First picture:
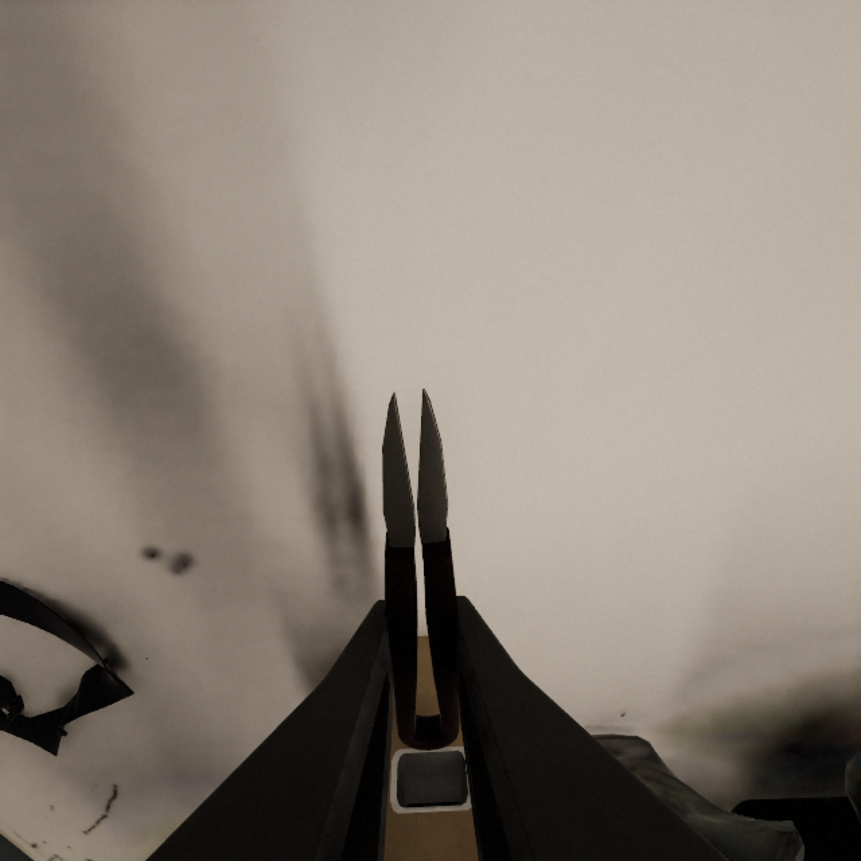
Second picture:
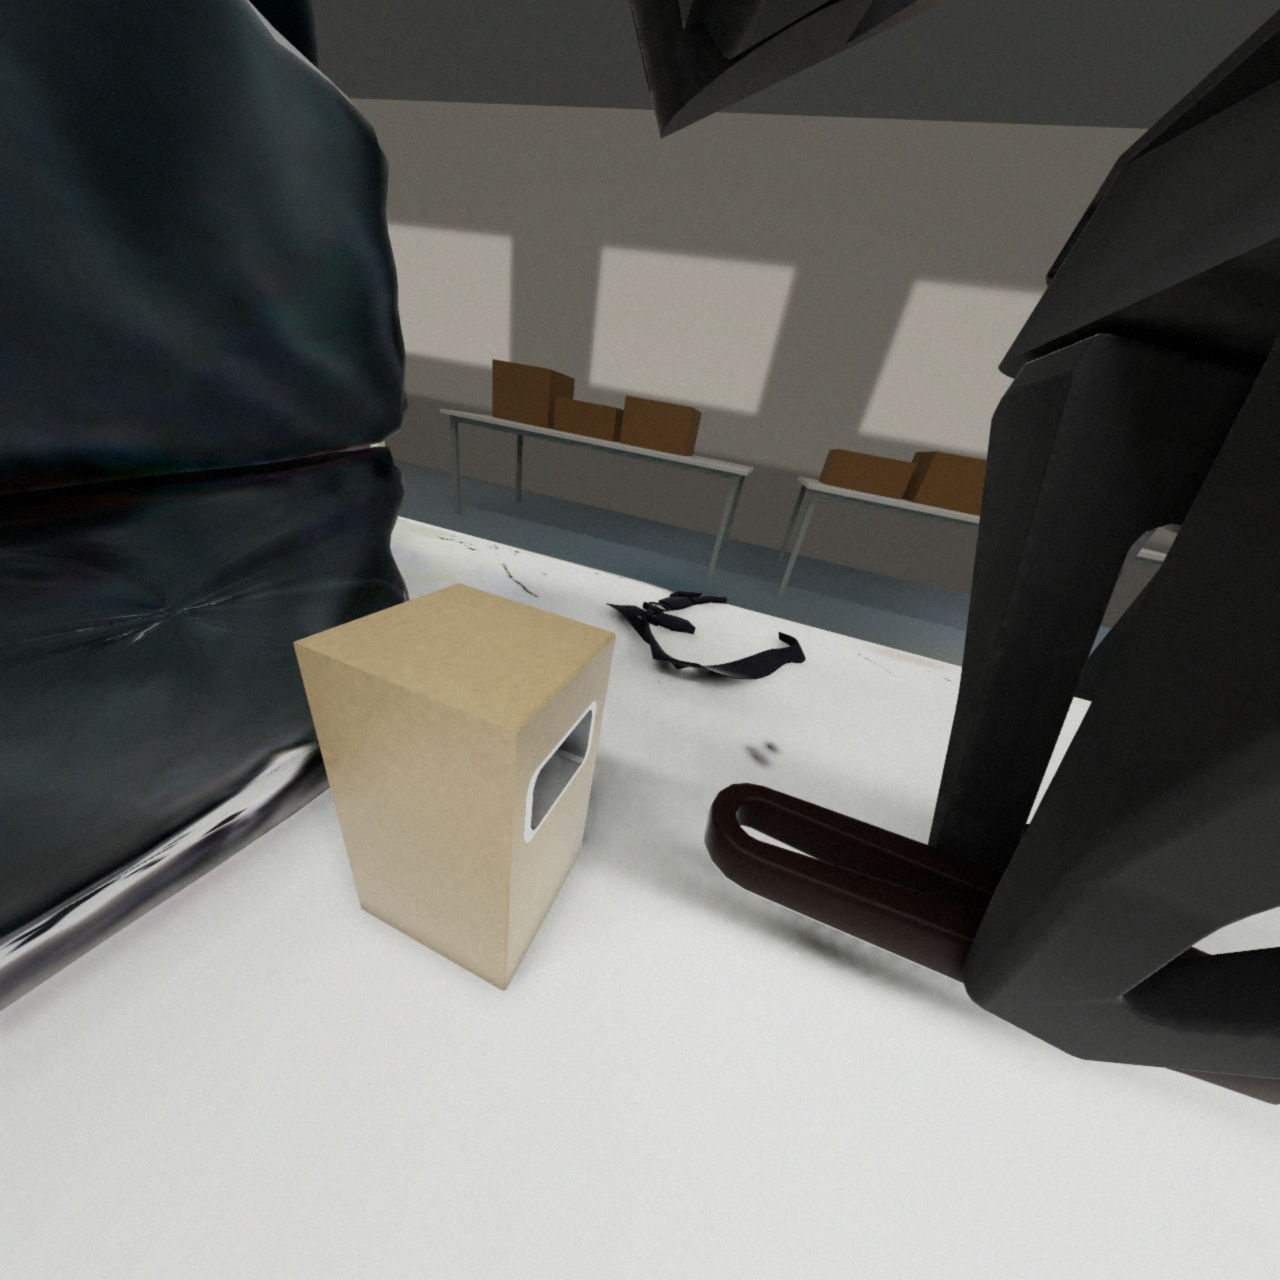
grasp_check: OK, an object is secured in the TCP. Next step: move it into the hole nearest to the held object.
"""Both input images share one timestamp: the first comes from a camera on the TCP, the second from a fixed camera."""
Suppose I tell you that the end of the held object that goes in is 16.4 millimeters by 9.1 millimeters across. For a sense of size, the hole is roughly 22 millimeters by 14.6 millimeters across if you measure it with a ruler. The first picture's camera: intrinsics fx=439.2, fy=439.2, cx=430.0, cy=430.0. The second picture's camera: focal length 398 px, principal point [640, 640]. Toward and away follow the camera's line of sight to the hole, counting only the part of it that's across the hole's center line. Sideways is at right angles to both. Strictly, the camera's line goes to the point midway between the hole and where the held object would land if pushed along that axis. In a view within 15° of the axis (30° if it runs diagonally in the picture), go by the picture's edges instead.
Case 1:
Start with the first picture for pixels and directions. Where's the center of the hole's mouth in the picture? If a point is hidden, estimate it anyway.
[431, 778]
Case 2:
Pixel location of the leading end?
[429, 737]
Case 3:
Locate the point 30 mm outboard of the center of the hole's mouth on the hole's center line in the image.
[429, 725]
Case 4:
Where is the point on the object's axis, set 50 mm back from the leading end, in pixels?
[422, 619]
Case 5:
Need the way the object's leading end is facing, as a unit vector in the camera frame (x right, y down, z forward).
[0.03, 0.87, 0.49]
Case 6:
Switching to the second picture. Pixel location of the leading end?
[707, 815]
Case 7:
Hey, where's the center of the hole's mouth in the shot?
[564, 765]
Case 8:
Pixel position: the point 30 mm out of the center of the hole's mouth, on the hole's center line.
[717, 829]
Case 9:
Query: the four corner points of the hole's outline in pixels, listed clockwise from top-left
[593, 704], [586, 757], [529, 837], [534, 777]
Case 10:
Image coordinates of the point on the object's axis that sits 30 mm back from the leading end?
[893, 888]
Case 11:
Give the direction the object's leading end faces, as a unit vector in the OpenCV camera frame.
[-0.93, -0.28, 0.22]
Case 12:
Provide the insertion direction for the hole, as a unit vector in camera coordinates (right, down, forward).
[-0.93, -0.30, 0.22]
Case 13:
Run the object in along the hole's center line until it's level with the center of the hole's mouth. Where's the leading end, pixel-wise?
[565, 757]
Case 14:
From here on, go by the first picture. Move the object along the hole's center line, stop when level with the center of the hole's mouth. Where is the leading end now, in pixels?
[431, 785]
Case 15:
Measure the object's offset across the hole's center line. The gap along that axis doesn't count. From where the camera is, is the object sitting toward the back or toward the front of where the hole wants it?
front
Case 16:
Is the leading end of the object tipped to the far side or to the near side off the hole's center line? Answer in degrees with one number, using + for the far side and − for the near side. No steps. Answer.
1
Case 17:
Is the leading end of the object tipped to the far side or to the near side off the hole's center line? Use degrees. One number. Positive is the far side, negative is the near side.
1
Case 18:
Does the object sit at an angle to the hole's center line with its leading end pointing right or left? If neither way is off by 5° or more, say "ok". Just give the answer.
ok
